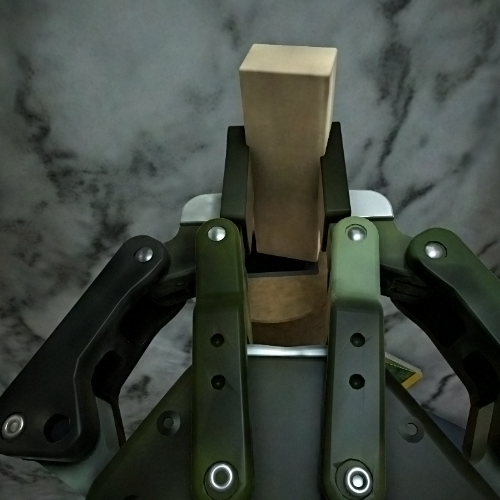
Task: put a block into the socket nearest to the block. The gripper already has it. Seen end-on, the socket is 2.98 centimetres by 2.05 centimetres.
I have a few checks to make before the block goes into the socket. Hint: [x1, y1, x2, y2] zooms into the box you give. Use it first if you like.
[140, 10, 440, 310]
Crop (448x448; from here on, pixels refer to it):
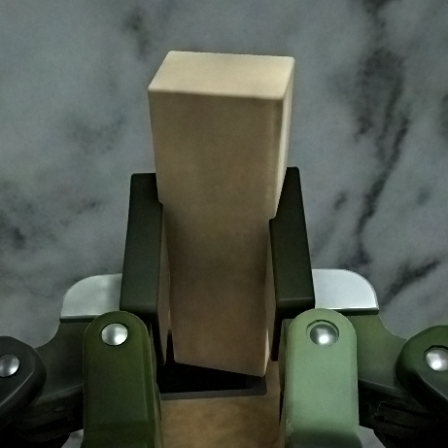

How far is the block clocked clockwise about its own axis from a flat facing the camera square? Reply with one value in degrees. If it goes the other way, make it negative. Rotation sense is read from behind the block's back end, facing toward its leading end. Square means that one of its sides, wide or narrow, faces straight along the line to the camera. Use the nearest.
+13
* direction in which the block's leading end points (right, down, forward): [0.08, 0.64, 0.76]

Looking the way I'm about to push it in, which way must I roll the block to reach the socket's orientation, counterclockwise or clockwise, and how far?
Counterclockwise, 16°.

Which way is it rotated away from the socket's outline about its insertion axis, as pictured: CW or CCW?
CW
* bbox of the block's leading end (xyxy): [174, 323, 273, 378]

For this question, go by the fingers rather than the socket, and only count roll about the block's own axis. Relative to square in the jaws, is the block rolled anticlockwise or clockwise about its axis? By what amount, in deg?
clockwise, 13 degrees
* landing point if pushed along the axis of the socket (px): (224, 357)
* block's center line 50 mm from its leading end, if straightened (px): (222, 195)
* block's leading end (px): (224, 349)

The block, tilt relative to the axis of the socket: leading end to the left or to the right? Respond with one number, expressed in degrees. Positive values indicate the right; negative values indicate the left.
0
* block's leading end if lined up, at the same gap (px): (194, 354)
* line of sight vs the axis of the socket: 40 degrees

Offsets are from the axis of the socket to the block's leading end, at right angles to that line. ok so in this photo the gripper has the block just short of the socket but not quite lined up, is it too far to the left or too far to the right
too far to the right

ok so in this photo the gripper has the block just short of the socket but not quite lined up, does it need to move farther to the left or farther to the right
farther to the left
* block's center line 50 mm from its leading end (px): (223, 195)

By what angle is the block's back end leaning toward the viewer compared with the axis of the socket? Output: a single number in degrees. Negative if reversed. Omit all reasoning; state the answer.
0
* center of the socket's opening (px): (195, 361)

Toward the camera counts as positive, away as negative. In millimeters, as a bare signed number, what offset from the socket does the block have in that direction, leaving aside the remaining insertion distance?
-1.3

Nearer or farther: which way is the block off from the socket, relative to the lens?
Farther
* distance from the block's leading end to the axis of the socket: 8.1 mm
